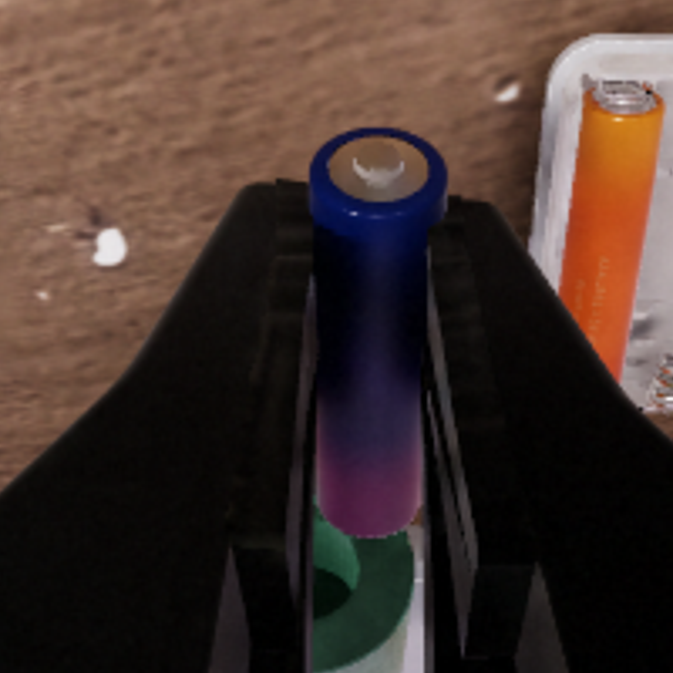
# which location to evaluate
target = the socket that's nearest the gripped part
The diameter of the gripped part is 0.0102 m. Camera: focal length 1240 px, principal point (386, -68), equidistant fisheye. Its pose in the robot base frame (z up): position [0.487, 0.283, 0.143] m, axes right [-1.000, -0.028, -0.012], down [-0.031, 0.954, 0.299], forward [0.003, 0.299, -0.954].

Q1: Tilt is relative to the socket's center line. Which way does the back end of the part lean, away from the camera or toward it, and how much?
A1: Away from the camera, 11.9 degrees.
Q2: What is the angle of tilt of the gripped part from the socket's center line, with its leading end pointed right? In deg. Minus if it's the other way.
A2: -1.1
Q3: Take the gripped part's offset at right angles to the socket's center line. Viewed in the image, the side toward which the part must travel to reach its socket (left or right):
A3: Left
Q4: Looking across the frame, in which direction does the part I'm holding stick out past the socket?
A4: To the right.
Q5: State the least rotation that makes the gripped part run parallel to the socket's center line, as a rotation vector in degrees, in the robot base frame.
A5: [-12, 0, 0]
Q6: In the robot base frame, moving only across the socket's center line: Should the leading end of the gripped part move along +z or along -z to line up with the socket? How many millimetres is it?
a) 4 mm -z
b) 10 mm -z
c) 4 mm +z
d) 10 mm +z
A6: c
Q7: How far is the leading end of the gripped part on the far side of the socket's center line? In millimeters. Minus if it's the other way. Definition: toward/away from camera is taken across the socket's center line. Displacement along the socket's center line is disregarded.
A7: 4
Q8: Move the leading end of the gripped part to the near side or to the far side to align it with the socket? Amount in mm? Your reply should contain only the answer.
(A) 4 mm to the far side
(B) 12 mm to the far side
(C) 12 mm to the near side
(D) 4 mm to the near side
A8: D
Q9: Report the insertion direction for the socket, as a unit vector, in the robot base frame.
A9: [0.00, 0.91, -0.42]
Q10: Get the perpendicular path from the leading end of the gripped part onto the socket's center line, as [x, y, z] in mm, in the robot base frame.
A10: [6.6, 1.8, 3.9]
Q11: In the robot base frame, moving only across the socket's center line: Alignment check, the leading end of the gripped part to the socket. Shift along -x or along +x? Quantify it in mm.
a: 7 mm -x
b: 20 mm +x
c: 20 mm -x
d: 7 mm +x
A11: d
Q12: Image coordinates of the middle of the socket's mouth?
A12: (301, 568)
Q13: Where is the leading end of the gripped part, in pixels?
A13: (368, 498)
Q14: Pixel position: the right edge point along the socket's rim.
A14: (358, 566)
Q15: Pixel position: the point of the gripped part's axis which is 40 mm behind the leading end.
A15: (377, 202)
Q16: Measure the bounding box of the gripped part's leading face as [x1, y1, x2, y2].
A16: [315, 456, 421, 542]
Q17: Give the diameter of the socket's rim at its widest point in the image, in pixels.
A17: 114 px
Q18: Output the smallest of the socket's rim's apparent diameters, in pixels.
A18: 103 px
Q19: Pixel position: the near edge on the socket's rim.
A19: (303, 621)
